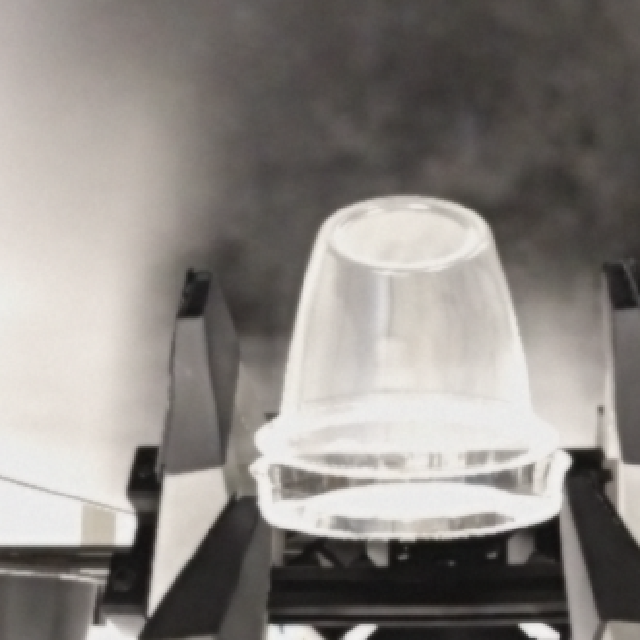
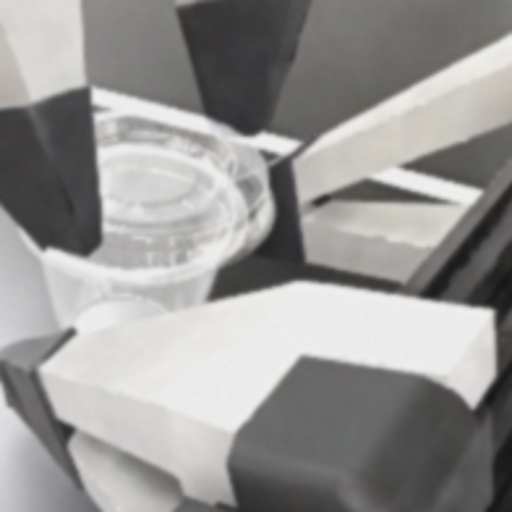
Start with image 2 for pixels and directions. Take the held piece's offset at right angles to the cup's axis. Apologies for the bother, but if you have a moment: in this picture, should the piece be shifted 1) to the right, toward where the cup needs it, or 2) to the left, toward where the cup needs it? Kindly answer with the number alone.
2

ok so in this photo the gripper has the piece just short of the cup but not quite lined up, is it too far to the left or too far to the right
too far to the right

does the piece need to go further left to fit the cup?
yes

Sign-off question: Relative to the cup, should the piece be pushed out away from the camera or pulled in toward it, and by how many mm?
Out away from the camera, 1.0 mm

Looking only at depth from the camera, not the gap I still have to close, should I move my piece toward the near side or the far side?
Toward the far side.
